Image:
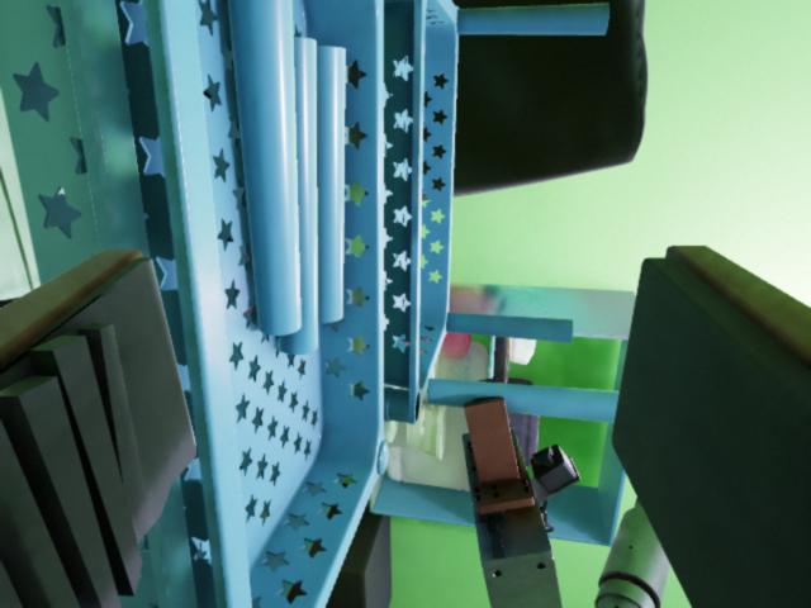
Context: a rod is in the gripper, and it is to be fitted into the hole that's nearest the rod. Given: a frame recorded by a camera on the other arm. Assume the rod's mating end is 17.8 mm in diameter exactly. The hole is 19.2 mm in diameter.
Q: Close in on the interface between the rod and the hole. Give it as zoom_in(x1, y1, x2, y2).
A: zoom_in(380, 330, 510, 460)
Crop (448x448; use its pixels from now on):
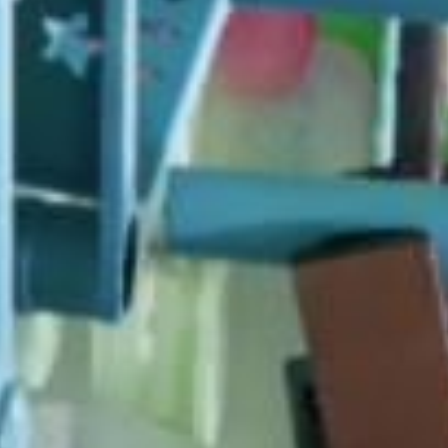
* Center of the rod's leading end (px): (163, 209)
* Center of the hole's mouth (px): (130, 265)
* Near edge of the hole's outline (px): (122, 265)
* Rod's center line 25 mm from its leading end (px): (289, 220)
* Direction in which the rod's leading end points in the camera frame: [-1.00, -0.09, -0.02]
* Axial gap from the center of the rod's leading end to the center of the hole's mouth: 5 mm
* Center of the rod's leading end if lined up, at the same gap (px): (156, 268)
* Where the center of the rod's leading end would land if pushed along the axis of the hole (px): (136, 206)
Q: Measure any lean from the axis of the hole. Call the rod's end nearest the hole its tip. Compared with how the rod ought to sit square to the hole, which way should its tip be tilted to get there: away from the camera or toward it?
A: Away from the camera
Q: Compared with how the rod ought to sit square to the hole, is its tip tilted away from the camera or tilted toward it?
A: Toward it
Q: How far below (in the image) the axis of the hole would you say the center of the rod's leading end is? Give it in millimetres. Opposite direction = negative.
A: -12
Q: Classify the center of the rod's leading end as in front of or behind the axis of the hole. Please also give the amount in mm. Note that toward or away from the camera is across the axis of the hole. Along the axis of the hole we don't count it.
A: Can't tell exactly from this view: somewhere between 2 mm in front and 23 mm behind. A closer look or another angle would help.
